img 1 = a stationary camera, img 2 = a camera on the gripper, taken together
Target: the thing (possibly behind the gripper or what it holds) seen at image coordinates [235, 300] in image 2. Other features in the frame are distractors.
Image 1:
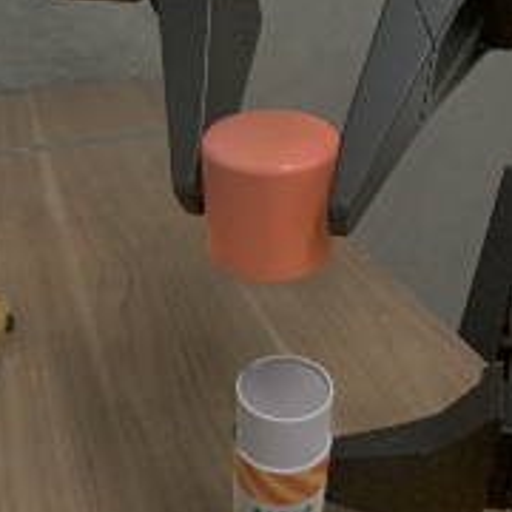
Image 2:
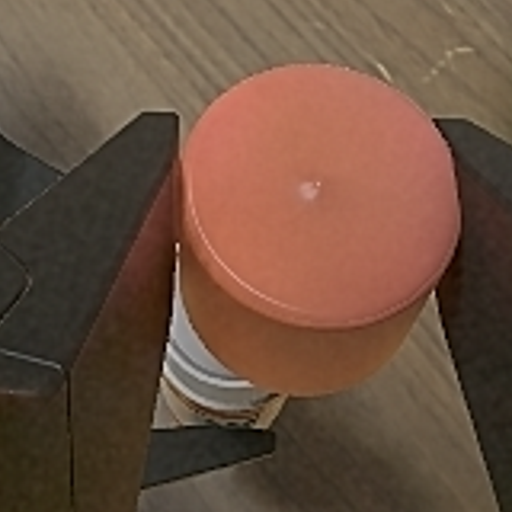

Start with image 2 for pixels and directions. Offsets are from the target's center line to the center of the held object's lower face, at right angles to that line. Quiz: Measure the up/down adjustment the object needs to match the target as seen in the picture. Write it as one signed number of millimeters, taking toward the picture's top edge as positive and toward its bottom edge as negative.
+4 mm
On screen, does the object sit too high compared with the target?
No
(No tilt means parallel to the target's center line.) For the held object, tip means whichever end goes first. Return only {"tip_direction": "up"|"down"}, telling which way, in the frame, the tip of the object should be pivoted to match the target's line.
{"tip_direction": "up"}
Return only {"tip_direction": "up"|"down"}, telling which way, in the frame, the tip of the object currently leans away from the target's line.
{"tip_direction": "down"}
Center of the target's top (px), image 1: (284,385)
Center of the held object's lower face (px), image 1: (270,244)
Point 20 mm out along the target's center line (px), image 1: (288,321)
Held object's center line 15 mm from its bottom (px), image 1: (270,182)
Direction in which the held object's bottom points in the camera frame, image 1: [0.02, 0.72, 0.69]
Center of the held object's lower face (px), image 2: (298,271)
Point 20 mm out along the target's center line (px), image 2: (240,268)
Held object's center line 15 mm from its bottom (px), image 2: (310,222)
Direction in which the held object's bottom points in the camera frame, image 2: [-0.01, 0.54, 0.84]
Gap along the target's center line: 37 mm
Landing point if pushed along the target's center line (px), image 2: (275,331)
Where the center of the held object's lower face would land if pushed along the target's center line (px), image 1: (266,370)
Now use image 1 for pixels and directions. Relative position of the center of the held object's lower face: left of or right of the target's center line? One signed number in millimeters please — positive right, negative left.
-5
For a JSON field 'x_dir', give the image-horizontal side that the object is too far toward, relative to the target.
left
